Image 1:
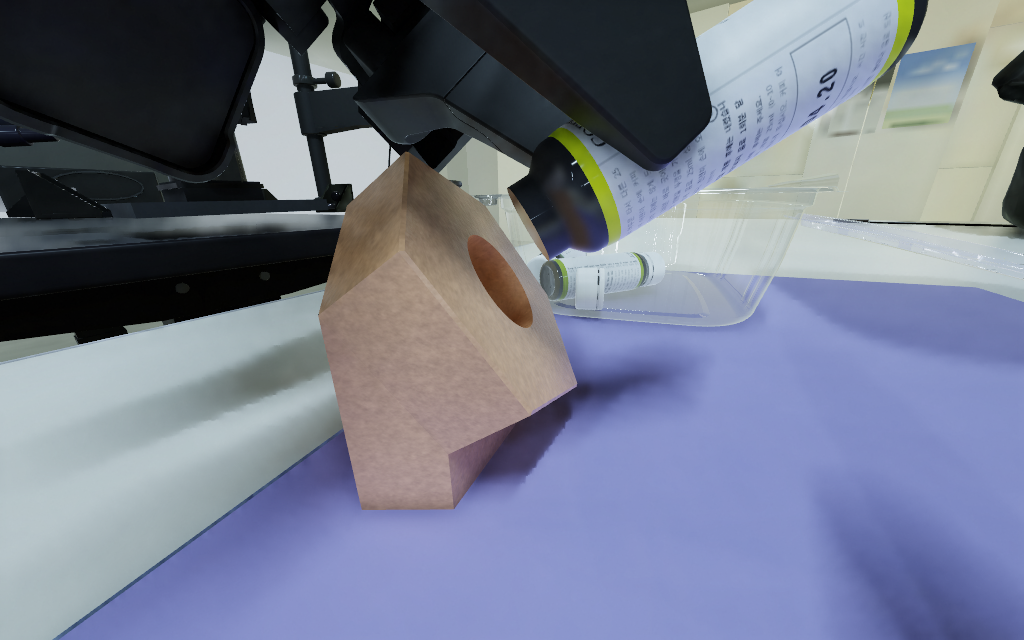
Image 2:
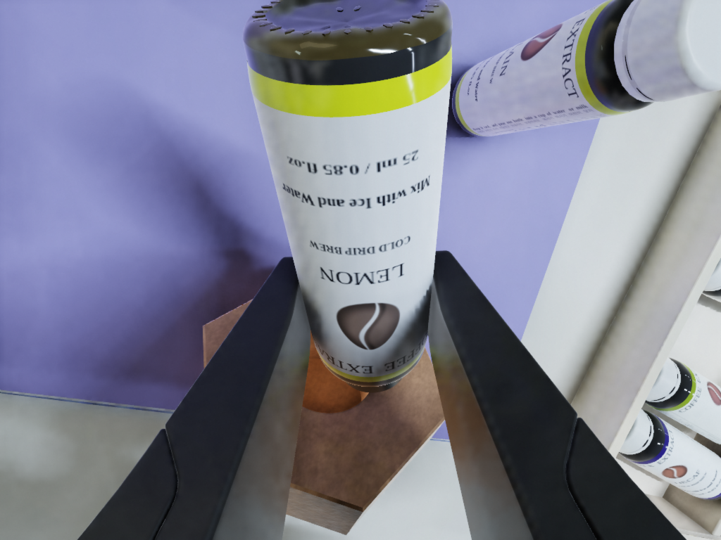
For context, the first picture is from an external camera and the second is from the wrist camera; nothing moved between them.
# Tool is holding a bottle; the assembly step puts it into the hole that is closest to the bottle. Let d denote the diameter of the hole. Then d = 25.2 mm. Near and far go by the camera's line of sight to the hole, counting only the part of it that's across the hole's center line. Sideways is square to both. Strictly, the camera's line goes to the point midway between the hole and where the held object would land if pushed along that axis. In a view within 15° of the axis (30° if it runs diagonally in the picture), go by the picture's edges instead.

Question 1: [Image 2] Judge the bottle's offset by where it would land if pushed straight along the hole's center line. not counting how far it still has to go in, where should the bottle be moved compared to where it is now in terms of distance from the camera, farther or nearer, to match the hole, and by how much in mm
farther, 3 mm
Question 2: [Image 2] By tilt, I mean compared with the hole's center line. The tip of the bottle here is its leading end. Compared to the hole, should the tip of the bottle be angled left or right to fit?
Left.
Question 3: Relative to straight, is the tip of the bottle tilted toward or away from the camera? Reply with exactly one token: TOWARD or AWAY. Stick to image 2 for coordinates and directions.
AWAY
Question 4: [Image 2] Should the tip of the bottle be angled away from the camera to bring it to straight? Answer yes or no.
no
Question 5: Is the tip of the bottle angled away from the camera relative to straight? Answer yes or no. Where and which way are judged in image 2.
yes
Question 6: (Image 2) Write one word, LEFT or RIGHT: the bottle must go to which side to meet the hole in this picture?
LEFT
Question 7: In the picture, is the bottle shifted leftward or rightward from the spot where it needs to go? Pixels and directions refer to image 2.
It's shifted rightward.
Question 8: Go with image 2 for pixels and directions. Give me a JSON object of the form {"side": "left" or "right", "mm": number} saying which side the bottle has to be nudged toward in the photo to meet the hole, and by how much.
{"side": "left", "mm": 10}
